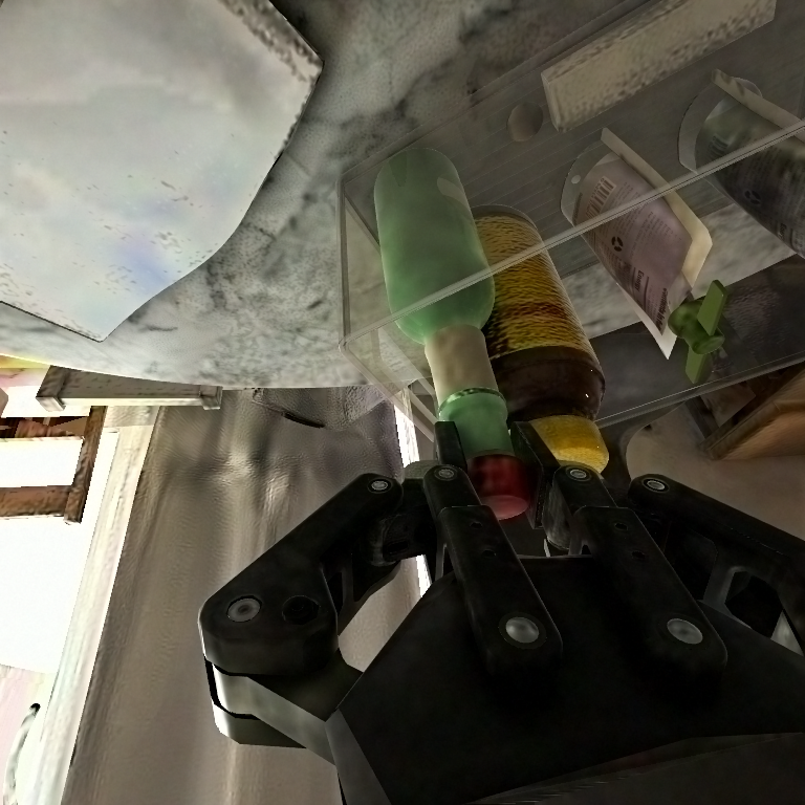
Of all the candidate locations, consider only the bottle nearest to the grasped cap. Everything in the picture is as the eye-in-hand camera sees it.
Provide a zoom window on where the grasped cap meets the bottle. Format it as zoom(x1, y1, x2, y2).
zoom(420, 400, 550, 530)
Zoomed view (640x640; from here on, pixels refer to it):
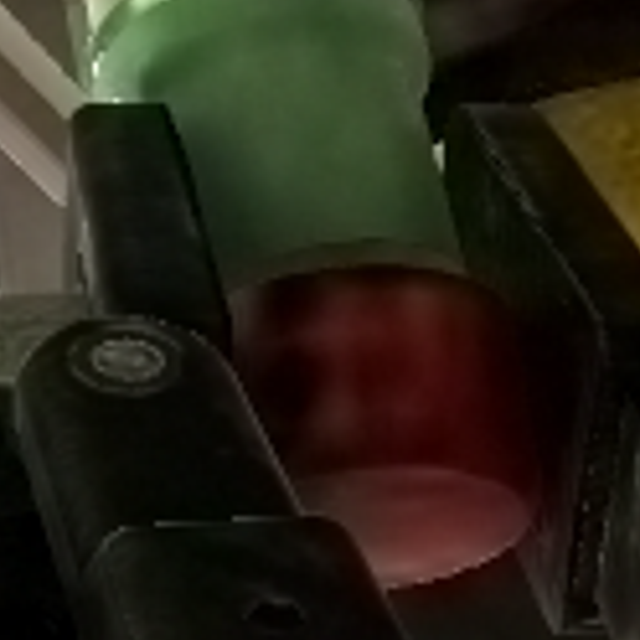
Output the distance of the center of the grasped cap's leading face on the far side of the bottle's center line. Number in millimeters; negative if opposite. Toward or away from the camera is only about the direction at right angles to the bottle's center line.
-7
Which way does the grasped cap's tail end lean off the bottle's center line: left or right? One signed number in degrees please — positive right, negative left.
-5
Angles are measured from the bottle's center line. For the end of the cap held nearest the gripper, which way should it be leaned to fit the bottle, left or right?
right
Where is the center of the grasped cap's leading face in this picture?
(336, 346)
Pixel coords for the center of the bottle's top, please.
(320, 317)
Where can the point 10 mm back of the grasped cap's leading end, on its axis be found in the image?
(356, 484)
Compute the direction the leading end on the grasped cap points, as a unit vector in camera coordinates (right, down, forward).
[-0.03, -0.82, 0.58]
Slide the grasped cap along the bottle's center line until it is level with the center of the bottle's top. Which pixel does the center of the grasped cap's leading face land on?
(317, 272)
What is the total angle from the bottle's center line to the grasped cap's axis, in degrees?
5 degrees
